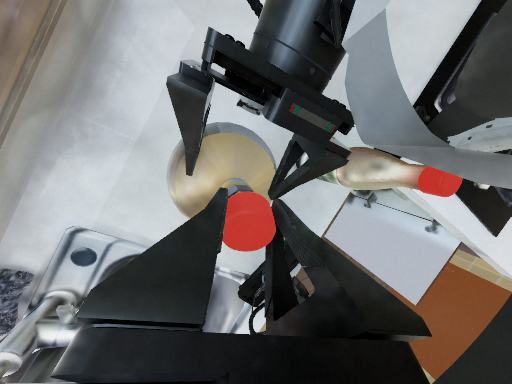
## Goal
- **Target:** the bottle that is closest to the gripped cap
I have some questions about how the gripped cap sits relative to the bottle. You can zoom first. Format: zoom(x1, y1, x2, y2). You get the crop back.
zoom(210, 170, 310, 270)
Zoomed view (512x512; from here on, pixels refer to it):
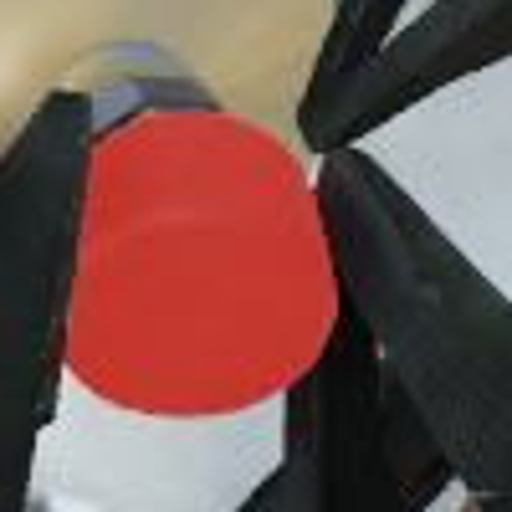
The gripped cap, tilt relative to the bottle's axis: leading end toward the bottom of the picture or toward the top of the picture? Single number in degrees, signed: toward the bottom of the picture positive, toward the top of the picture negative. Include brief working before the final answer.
Leading end at [187, 211]
20 mm back along its center line: [192, 325]
If it were straight, that would be at [228, 277]
The difference has a component of 49.2 px toward the bottom of the picture
At about 8.59 px/mm, that's 49.2 / 8.59 = 5.7 mm
Its rear end leans asin(5.7 / 20) = 17° that way, so its leading end points toward the top of the picture
Answer: -17
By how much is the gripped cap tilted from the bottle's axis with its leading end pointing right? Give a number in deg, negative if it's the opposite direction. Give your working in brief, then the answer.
Leading end at [187, 211]
20 mm back along its center line: [192, 325]
If it were straight, that would be at [228, 277]
The difference has a component of 33.7 px left
At about 9.18 px/mm, that's 33.7 / 9.18 = 3.7 mm
Its rear end leans asin(3.7 / 20) = 11° that way, so its leading end points right
Answer: 11
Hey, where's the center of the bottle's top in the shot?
[170, 191]
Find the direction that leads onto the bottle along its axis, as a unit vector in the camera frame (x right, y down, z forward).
[-0.27, -0.24, 0.93]
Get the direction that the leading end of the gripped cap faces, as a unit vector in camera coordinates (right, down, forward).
[-0.08, -0.52, 0.85]
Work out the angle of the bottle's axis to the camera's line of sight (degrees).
22
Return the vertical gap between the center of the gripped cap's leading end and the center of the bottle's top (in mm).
7.7
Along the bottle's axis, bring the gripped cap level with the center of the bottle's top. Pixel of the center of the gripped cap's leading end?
[174, 192]
